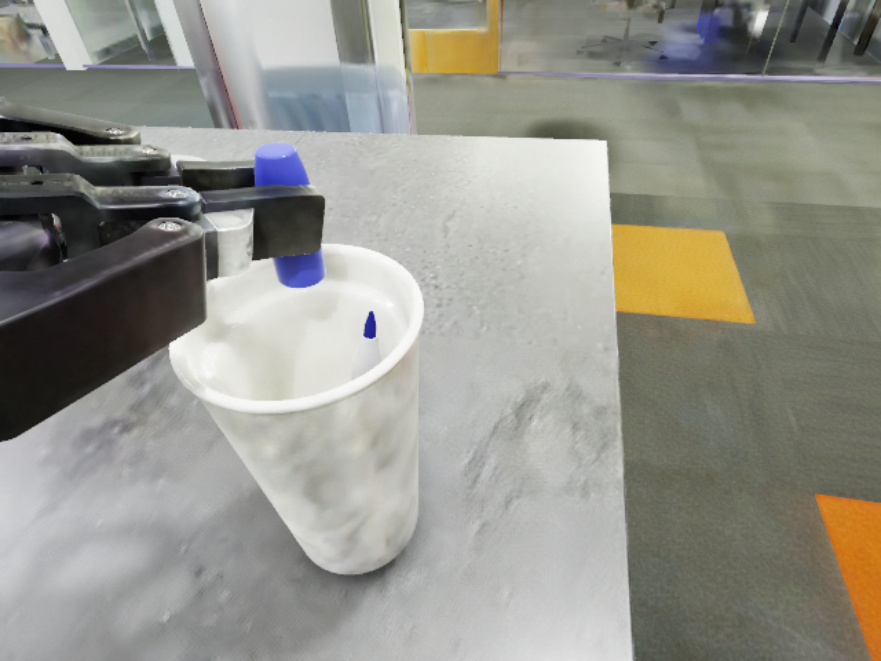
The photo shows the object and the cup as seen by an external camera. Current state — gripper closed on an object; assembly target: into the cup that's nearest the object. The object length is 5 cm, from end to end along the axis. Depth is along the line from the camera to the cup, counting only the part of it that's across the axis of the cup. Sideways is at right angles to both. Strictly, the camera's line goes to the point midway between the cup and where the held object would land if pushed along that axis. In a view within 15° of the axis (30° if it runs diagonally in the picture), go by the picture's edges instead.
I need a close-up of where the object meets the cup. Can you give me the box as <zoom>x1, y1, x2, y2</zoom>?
<zoom>90, 110, 530, 550</zoom>
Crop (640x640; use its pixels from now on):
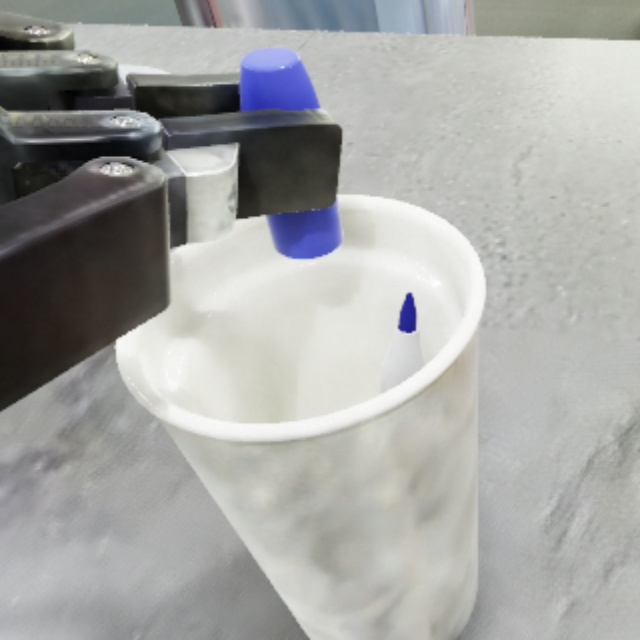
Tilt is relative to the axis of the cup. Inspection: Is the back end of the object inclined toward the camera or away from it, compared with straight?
The back end is inclined 3° toward the camera.
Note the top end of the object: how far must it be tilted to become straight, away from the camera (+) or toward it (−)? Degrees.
3°
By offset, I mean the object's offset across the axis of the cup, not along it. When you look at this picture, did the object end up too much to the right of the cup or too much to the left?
right
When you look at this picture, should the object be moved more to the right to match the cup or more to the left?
left
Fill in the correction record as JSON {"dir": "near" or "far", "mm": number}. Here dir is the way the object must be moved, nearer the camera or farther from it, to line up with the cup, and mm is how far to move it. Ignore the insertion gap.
{"dir": "near", "mm": 16.7}
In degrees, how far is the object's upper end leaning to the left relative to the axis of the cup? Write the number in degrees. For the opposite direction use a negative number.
-2
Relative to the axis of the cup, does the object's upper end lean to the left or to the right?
right
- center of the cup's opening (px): [304, 292]
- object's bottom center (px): [308, 240]
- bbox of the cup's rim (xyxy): [129, 199, 471, 422]
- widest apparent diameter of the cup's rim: 351 px
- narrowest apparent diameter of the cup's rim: 211 px
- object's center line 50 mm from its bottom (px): [270, 59]
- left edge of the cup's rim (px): [127, 338]
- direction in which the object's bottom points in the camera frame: [-0.01, 0.72, 0.70]
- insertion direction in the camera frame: [0.05, 0.74, 0.67]
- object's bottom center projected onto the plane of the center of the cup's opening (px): [311, 251]
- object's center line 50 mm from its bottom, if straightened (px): [258, 56]
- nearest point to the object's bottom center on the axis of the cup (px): [300, 281]
